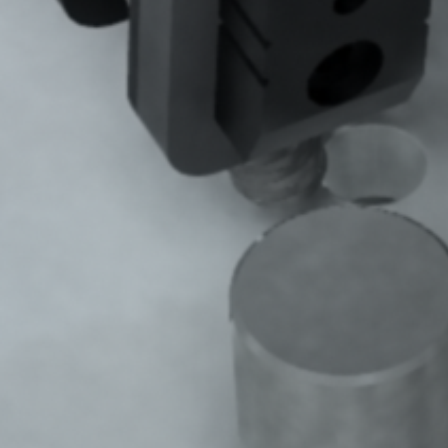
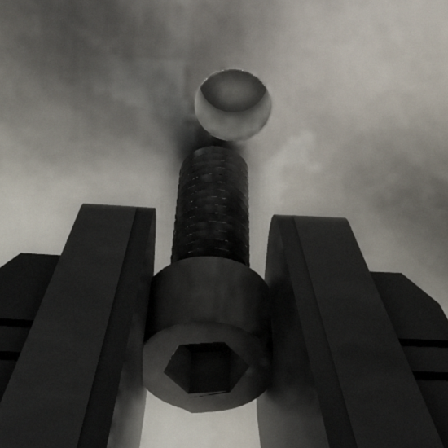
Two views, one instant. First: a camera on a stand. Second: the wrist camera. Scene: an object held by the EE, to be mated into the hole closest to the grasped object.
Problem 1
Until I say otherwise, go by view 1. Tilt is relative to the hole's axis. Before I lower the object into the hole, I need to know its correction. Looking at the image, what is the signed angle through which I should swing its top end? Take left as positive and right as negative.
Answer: -10.5°
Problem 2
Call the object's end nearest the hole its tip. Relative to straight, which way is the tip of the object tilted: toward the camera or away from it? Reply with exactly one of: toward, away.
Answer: away
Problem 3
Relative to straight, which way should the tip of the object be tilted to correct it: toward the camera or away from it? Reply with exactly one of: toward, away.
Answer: toward
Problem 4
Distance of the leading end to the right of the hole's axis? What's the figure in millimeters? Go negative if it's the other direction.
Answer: -8
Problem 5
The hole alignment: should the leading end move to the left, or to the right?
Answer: Right
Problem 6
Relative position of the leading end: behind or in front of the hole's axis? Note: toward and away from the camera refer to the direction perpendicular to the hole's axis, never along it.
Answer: In front
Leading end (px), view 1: (279, 167)
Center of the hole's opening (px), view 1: (372, 163)
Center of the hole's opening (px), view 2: (232, 105)
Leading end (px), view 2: (214, 172)
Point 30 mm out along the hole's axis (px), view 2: (228, 236)
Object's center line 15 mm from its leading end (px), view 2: (210, 262)
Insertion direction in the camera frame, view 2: [0.02, -0.35, 0.94]
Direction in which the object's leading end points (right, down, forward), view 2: [0.02, -0.55, 0.84]
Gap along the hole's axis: 2 mm
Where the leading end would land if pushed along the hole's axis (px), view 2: (214, 164)
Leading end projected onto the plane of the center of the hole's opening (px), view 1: (280, 186)
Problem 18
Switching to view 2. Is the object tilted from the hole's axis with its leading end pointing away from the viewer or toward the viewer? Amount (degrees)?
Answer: Toward, 12.4°
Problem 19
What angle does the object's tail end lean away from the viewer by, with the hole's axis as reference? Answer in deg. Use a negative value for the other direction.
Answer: 12.4
